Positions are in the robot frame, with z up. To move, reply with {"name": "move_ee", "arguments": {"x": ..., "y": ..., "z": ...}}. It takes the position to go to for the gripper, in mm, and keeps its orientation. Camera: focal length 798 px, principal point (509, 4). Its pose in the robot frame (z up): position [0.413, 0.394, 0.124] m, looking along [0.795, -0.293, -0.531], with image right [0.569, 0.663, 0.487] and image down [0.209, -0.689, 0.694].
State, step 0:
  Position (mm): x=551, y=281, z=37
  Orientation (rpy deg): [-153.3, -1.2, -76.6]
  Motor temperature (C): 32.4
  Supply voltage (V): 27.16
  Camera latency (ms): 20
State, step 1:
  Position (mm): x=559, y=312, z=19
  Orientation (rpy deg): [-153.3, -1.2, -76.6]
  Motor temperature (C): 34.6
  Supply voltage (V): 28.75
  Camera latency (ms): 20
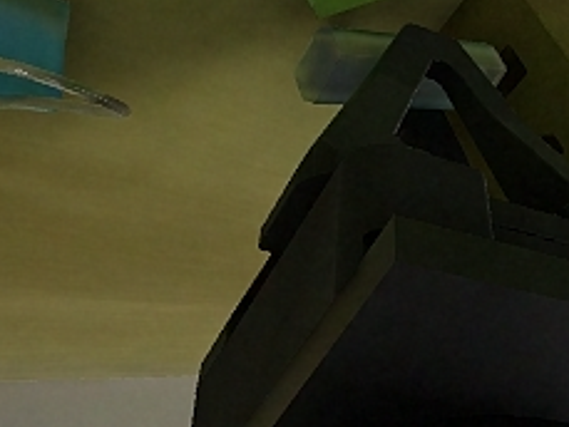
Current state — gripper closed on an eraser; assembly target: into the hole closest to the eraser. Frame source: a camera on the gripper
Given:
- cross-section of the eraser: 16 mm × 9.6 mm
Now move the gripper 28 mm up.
{"name": "move_ee", "arguments": {"x": 559, "y": 312, "z": 47}}
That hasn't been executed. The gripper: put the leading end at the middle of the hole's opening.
{"name": "move_ee", "arguments": {"x": 562, "y": 313, "z": 20}}
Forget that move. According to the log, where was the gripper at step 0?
x=551, y=281, z=37
